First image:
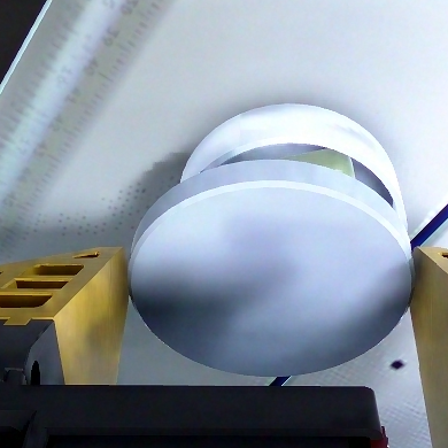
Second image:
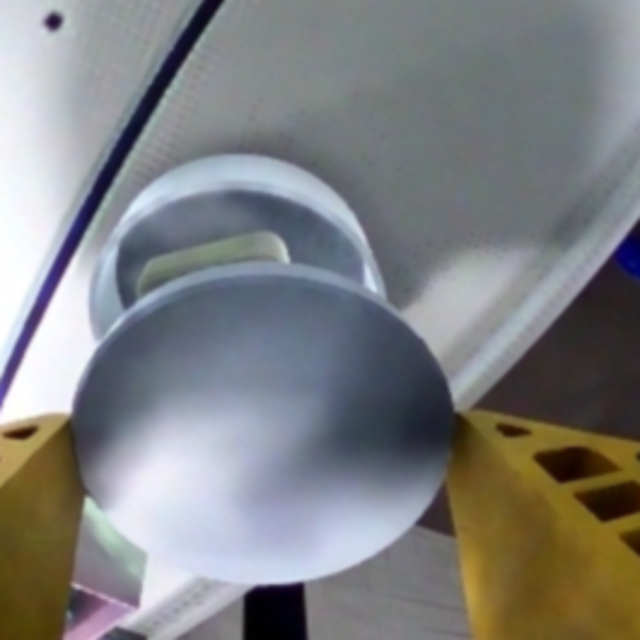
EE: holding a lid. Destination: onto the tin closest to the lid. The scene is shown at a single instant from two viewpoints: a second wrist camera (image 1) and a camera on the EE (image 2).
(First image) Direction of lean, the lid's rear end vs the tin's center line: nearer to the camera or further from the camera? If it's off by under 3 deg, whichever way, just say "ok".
Further
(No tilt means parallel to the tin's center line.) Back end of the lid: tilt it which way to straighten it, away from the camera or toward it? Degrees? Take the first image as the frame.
Toward the camera, 10°
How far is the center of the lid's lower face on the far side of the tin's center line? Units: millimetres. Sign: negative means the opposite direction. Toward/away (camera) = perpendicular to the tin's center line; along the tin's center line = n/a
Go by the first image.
-9
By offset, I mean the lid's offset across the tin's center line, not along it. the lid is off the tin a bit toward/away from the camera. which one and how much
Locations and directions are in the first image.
toward, 9 mm
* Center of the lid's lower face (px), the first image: (271, 269)
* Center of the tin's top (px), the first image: (290, 242)
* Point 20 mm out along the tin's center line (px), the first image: (292, 286)
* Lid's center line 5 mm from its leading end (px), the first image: (271, 284)
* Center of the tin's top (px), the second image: (235, 326)
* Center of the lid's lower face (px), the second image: (262, 438)
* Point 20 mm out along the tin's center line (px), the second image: (231, 385)
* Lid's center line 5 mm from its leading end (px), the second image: (263, 454)
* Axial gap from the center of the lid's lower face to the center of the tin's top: 25 mm
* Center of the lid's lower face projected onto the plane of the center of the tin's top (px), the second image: (262, 359)
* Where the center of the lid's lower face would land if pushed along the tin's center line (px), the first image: (270, 214)
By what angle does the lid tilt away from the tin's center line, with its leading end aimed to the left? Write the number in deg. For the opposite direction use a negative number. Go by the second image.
0
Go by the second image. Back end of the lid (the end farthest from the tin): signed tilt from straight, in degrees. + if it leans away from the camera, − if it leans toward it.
-10°
